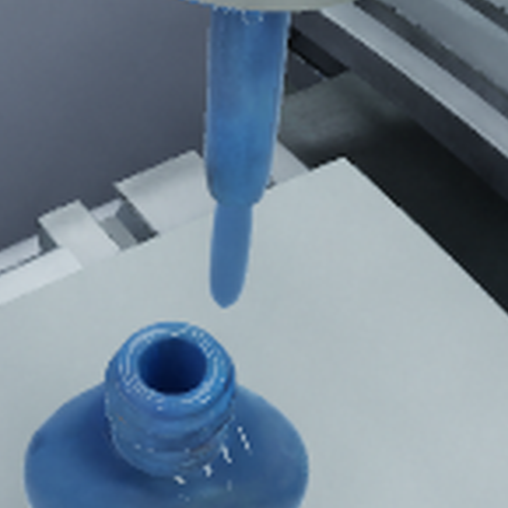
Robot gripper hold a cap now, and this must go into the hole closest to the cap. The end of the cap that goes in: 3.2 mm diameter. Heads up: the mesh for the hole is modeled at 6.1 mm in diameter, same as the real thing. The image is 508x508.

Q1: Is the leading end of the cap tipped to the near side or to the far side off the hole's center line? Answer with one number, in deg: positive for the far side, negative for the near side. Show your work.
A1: If it were straight, the cap would be seen about 40° from end-on
It's seen about 37° from end-on
Its back end leans 40 - 37 = 3° to the near side, so its leading end points to the far side
Final answer: 3

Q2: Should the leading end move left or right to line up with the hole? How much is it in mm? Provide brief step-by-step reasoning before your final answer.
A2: Leading end at [224, 301], hole at [172, 365]
Gap along the axis ≈ 10.2 mm
Pushed straight in, it lands at [216, 372]
Its miss has a component of 45.1 px right
Scale that way ≈ 10.8 px/mm
Offset = 45.1 / 10.8 = 4.2 mm
Final answer: 4.2 mm left

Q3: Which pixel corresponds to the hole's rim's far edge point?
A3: [174, 338]

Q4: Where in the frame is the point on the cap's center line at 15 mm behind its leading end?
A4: [237, 172]

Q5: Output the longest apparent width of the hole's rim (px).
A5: 67

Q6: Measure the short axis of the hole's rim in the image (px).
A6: 55

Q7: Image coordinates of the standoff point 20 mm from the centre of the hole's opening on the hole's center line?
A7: [177, 210]

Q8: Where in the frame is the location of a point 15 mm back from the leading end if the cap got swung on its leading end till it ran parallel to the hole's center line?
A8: [236, 166]
